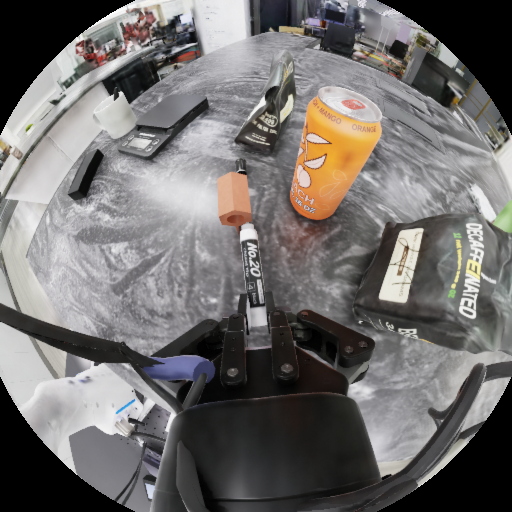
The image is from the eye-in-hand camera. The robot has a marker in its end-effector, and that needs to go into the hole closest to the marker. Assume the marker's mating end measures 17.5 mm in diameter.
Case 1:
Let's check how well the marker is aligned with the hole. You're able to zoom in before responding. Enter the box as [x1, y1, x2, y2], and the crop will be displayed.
[200, 200, 300, 300]
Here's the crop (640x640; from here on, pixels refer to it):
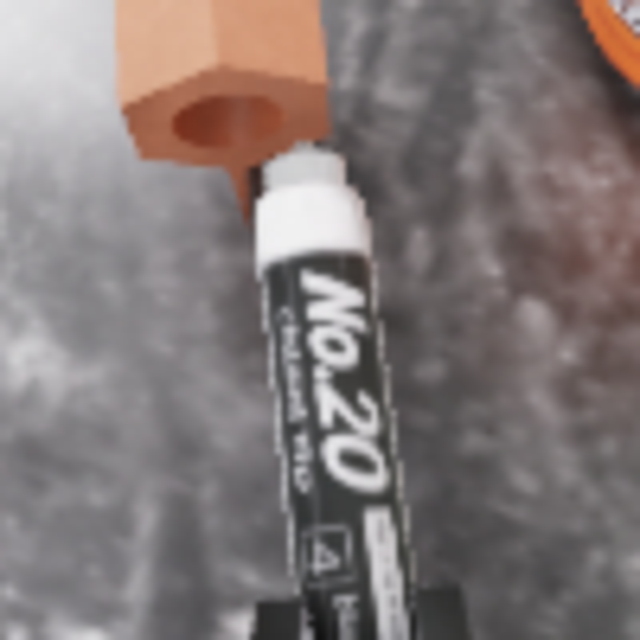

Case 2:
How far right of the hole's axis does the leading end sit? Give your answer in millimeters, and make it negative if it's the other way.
11.4

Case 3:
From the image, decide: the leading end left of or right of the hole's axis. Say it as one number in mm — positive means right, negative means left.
11.4

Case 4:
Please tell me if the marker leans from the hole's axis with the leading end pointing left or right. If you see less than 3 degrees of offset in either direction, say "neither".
neither

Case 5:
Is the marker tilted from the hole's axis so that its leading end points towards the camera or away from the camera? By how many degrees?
towards, 4 degrees

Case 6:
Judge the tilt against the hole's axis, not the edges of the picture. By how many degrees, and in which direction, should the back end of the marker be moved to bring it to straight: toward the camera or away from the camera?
4°, toward the camera

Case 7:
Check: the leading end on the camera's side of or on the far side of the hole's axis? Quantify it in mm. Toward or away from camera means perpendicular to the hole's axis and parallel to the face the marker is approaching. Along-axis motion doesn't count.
camera's side, 1.0 mm

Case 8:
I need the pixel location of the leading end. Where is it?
(301, 141)

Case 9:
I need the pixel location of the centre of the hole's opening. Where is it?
(228, 122)

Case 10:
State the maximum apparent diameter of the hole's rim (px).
115 px

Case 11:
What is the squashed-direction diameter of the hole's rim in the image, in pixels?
54 px

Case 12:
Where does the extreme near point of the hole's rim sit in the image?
(224, 94)

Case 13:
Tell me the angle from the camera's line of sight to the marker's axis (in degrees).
67 degrees

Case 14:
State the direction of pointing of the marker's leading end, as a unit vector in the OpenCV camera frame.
[-0.12, -0.97, 0.22]

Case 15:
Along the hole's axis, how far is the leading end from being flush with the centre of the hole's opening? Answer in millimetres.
5.4 mm

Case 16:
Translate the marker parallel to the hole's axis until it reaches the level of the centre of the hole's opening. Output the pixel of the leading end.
(298, 112)

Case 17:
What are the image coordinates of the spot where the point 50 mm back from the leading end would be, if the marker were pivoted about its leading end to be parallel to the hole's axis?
(335, 446)

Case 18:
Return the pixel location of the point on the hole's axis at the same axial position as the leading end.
(230, 151)
